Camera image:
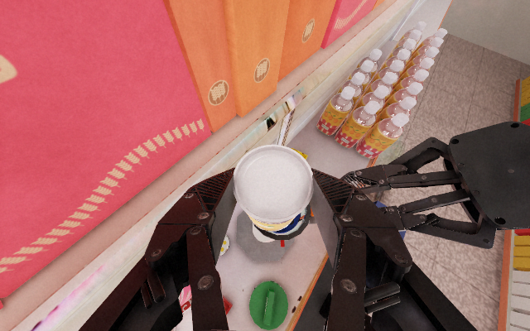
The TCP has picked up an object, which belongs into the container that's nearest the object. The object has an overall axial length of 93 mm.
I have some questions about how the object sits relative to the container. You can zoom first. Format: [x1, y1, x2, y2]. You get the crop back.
[210, 160, 350, 300]
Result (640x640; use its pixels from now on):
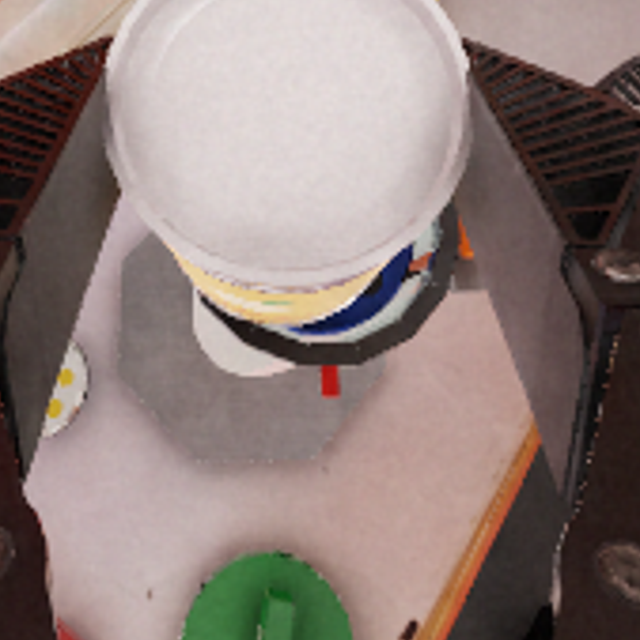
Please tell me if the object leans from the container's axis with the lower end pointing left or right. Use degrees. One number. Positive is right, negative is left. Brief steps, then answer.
Lower end at (279, 206)
50 mm back along its center line: (282, 158)
If it were straight, that would be at (302, 156)
The difference has a component of 20.0 px left
At about 4.65 px/mm, that's 20.0 / 4.65 = 4.3 mm
Its top leans asin(4.3 / 50) = 5° that way, so its lower end points right
So: +5
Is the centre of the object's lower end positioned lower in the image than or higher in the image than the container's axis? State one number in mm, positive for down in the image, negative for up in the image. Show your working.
Lower end at (279, 206), container at (320, 213)
Gap along the axis ≈ 3.6 mm
Pushed straight in, it lands at (278, 209)
Its miss has a component of 2.9 px up in the image
Scale that way ≈ 3.63 px/mm
Offset = 2.9 / 3.63 = 0.8 mm
So: -0.8
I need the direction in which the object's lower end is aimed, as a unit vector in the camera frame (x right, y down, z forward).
[0.02, 0.41, 0.91]
